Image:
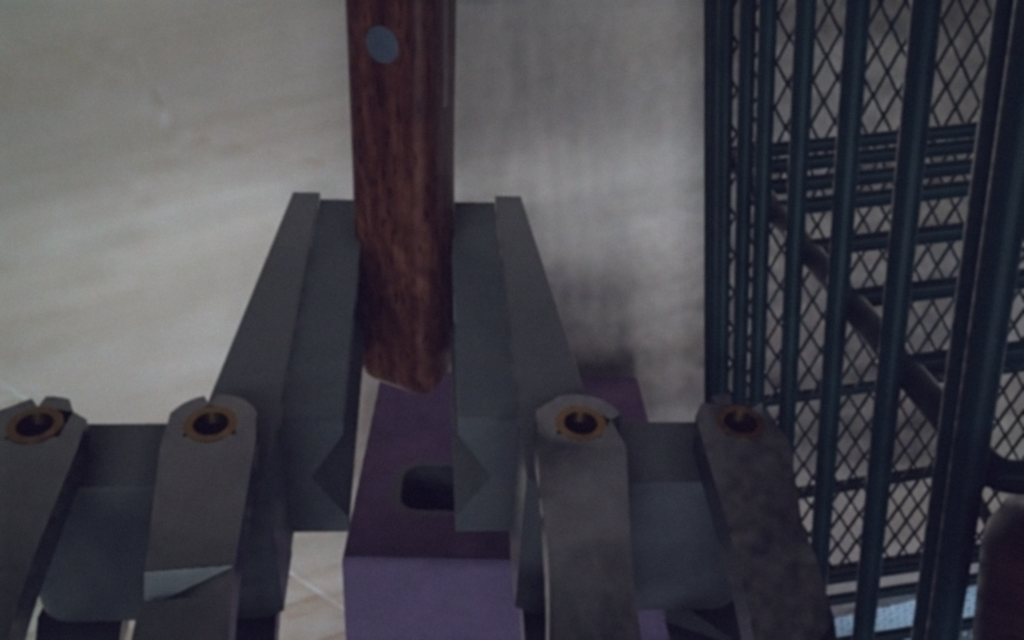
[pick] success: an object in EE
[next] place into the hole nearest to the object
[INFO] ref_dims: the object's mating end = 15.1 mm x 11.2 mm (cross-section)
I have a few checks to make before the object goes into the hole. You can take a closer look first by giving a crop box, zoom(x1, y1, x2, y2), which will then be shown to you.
zoom(210, 0, 750, 540)
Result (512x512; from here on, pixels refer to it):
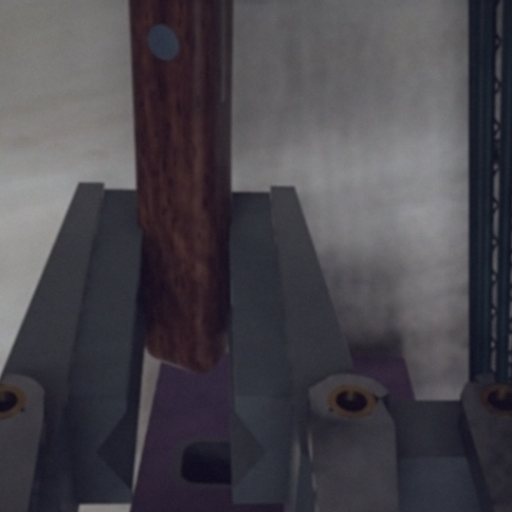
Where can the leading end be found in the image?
[186, 357]
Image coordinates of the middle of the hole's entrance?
[226, 462]
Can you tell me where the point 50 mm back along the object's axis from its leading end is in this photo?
[183, 110]
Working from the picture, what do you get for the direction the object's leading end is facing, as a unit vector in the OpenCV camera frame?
[-0.05, 0.81, 0.58]
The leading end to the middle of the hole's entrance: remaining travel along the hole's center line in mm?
24.5 mm
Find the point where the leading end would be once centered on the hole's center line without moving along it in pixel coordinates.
[228, 356]
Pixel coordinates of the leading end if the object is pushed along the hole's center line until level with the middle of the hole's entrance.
[187, 464]
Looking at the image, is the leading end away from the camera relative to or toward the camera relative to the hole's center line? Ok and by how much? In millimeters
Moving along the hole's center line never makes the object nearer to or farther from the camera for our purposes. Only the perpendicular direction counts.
Toward, 0.4 mm
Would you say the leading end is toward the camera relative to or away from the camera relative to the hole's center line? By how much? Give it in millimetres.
Toward, 0.4 mm
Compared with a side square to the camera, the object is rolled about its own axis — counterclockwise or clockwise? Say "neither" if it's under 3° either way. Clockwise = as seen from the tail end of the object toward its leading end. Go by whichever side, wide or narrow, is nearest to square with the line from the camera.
Clockwise
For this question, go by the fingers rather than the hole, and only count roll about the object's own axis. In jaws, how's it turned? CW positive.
+29°
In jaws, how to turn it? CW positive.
-29°
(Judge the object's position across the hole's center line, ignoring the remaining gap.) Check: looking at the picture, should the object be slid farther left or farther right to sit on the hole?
Farther right
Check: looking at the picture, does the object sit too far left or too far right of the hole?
Too far left
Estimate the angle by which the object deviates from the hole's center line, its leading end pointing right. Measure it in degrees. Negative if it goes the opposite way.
0
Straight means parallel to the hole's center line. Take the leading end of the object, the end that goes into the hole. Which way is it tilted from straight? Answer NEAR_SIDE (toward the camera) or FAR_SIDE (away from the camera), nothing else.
FAR_SIDE
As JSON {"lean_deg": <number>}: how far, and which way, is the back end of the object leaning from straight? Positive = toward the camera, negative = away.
{"lean_deg": 10}
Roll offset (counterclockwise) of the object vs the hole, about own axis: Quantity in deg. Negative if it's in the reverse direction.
-25
